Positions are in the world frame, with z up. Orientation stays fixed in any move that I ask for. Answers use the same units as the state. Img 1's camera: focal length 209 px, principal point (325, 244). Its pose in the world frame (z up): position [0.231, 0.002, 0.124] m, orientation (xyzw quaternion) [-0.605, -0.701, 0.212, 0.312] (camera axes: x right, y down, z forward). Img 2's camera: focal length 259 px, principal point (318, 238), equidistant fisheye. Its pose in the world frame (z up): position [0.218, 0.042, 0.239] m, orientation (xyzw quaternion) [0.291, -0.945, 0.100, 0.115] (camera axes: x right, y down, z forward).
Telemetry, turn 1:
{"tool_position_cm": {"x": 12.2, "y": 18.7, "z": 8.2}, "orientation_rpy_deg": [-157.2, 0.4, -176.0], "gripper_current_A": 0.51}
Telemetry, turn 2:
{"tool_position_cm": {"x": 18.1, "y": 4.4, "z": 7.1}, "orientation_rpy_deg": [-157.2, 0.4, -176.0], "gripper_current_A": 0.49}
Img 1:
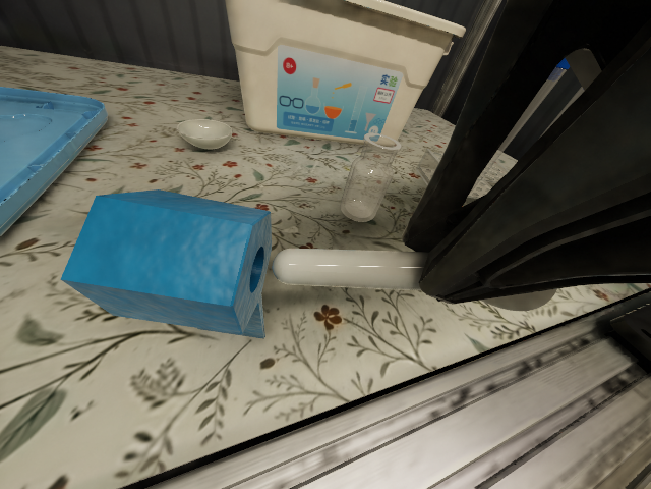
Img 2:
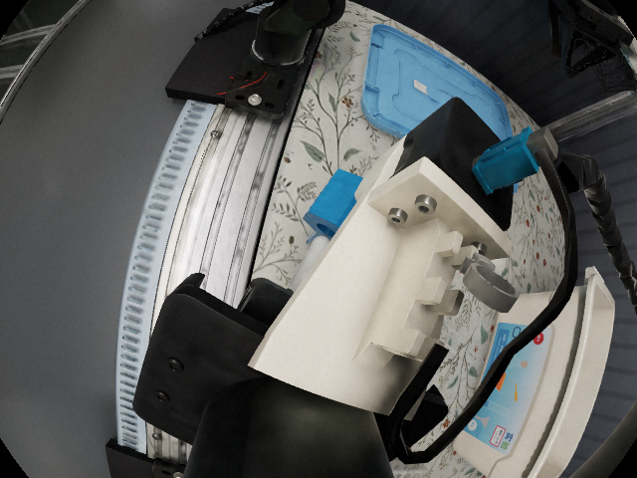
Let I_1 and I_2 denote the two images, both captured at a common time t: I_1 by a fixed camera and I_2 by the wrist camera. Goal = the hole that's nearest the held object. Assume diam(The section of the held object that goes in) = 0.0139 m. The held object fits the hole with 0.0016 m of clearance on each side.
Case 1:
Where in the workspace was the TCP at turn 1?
{"x": 12.2, "y": 18.7, "z": 8.2}
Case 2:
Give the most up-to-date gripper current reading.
0.49 A
